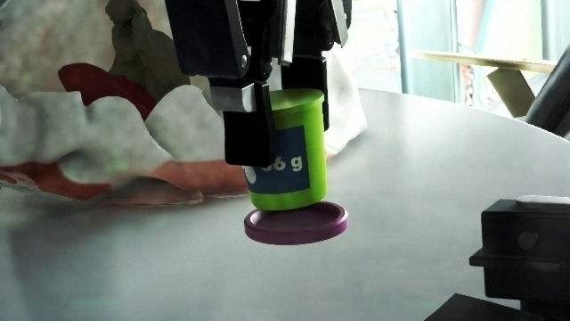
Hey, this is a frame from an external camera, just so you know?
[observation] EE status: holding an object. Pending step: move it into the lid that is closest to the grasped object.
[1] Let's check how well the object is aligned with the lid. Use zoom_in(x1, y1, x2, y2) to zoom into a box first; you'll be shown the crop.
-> zoom_in(210, 70, 410, 270)
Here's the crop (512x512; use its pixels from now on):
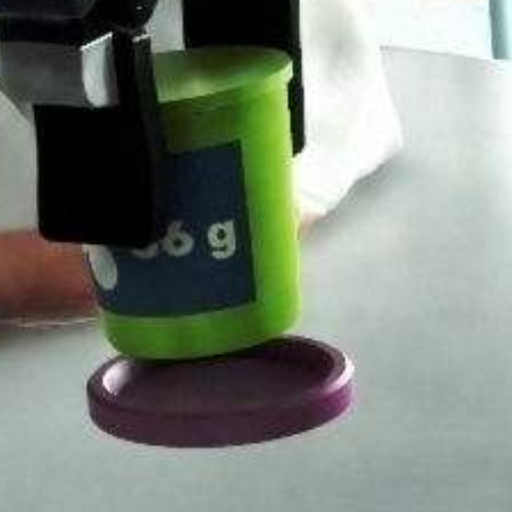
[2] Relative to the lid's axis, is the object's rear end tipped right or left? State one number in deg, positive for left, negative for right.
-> 4
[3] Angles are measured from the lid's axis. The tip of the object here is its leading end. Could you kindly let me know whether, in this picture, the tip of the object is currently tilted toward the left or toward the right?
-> The tip is tilted toward the right.
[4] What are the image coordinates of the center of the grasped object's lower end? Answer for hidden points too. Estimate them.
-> (204, 328)
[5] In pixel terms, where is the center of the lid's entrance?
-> (219, 370)
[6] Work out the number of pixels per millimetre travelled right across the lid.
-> 5.6
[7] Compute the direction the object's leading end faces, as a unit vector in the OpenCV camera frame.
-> [0.14, 0.96, 0.23]
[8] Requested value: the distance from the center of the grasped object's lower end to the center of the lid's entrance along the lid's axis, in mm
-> 7.7 mm
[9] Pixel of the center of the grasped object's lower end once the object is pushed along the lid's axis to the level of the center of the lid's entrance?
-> (207, 368)
